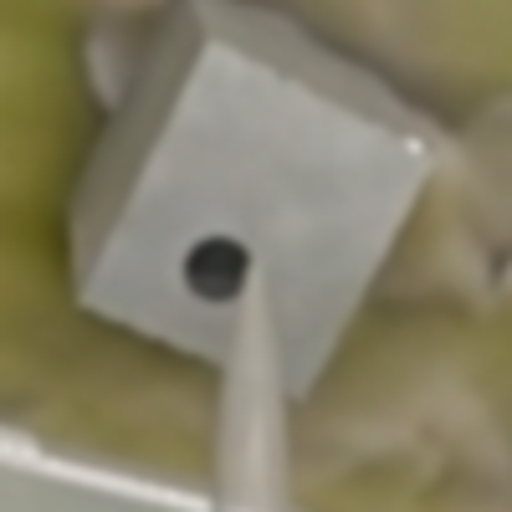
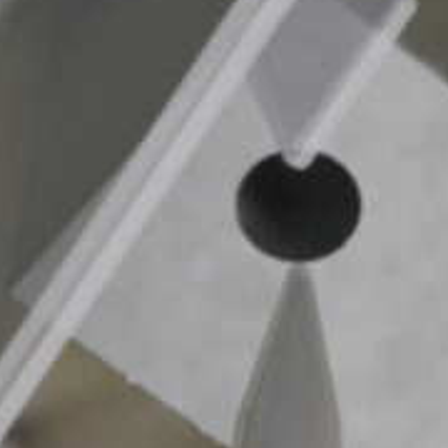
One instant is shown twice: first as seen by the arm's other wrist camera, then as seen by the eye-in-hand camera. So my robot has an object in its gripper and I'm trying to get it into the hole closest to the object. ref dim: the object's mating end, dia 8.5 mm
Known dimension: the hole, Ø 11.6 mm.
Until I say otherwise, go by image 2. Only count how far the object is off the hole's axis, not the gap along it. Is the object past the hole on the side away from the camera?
Yes

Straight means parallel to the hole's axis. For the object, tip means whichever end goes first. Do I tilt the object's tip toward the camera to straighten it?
Yes.

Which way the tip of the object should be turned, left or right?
It should be turned to the left.

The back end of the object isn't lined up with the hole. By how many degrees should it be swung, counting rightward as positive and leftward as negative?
+2°
